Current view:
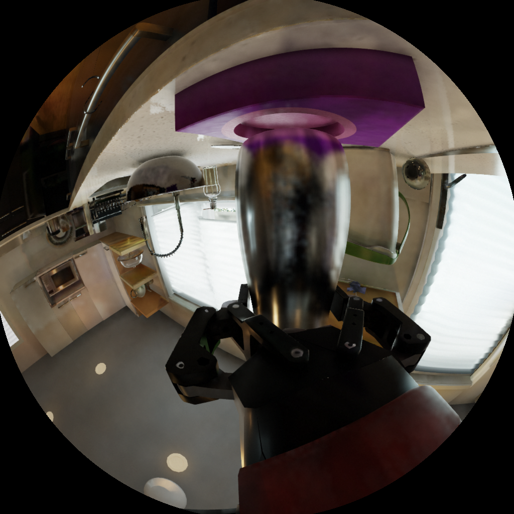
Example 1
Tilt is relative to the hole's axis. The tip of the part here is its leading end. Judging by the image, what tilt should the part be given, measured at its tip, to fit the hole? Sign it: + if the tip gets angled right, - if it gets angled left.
2°

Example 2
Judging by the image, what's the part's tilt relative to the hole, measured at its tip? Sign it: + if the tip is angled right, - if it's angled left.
-2°

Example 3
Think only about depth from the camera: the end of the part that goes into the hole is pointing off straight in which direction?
Away from the camera
